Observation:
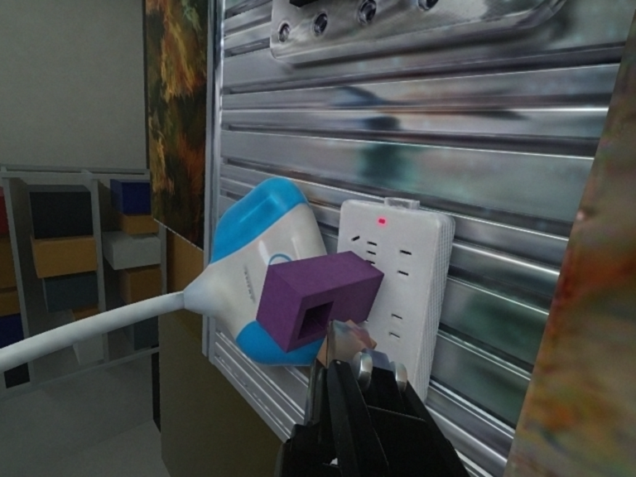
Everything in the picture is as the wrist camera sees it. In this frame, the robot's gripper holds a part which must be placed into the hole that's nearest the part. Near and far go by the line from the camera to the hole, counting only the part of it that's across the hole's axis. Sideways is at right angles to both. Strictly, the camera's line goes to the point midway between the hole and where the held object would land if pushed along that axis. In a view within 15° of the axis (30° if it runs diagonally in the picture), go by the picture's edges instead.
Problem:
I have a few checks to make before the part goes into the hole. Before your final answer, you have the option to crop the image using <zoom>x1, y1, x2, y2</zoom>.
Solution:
<zoom>270, 280, 370, 380</zoom>
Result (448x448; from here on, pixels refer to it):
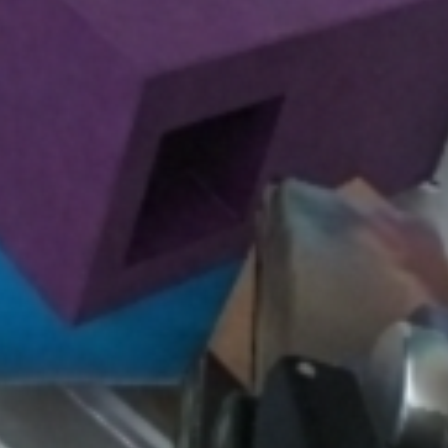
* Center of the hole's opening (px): (205, 180)
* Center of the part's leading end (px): (283, 259)
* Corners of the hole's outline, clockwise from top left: (162, 132), (287, 93), (243, 222), (120, 270)
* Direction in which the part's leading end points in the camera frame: [-0.68, -0.53, 0.51]
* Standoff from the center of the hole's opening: 12.4 mm
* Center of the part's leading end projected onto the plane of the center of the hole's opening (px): (217, 195)
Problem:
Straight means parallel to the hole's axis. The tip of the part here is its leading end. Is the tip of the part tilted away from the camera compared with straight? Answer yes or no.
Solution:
no
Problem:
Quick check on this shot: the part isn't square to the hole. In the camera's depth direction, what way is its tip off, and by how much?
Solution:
Toward the camera, 8°
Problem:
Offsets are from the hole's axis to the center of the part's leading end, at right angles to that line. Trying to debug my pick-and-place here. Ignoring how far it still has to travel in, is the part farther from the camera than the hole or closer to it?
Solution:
Farther
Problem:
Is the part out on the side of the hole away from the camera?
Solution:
Yes
